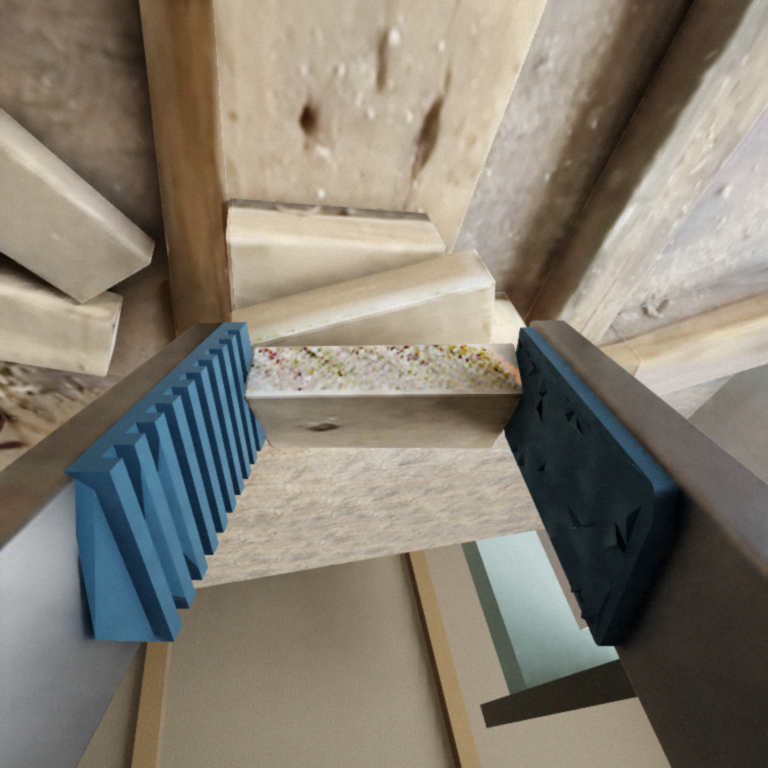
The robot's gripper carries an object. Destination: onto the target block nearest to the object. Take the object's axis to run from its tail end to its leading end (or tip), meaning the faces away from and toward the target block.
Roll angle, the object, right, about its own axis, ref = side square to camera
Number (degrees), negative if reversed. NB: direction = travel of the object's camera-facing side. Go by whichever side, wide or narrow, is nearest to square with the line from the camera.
-3
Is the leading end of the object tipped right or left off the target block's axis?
right
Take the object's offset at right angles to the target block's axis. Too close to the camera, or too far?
Too close.
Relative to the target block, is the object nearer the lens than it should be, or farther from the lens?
Nearer
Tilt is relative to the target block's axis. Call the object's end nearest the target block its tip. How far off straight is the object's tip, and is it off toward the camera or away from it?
8°, toward the camera
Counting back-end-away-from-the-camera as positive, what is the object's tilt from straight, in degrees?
8 degrees
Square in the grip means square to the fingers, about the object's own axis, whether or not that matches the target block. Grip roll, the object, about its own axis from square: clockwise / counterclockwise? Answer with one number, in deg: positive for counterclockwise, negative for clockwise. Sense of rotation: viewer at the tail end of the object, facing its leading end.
1
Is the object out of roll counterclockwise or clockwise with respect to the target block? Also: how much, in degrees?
7 degrees clockwise
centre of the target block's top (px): (373, 354)
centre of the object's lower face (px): (380, 377)
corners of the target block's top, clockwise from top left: (229, 351), (497, 276), (493, 356), (274, 417)
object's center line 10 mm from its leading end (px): (379, 423)
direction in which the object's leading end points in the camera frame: [0.02, -0.86, 0.50]
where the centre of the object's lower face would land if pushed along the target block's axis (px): (373, 351)
